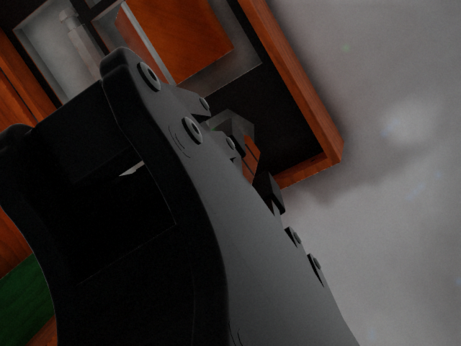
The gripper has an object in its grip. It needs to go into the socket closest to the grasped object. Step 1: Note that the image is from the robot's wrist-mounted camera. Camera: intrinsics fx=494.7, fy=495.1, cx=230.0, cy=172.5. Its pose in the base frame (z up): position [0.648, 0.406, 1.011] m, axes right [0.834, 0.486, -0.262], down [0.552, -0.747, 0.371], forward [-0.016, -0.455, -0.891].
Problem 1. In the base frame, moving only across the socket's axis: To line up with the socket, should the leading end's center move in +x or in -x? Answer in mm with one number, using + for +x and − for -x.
-5.4
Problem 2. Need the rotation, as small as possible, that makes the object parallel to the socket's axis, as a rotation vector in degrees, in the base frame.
[-4, -8, 0]
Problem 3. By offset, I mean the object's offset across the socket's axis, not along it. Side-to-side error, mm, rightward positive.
6.9 mm
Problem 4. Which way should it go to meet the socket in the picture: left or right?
Left
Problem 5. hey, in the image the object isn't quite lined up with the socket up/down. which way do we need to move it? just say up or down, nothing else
down
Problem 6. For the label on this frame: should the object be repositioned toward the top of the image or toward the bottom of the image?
Bottom
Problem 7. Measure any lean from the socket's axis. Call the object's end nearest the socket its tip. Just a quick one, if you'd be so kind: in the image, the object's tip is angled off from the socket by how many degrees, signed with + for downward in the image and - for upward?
-7°
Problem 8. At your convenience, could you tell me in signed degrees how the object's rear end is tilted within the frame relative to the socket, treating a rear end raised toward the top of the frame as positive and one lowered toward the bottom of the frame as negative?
-7°
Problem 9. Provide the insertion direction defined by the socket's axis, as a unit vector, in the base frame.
[0.00, 0.00, -1.00]
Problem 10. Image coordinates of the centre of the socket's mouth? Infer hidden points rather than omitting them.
(228, 137)
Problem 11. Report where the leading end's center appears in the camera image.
(235, 154)
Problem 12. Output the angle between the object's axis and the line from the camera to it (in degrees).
30 deg
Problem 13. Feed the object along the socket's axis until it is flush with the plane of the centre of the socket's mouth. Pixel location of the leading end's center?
(248, 136)
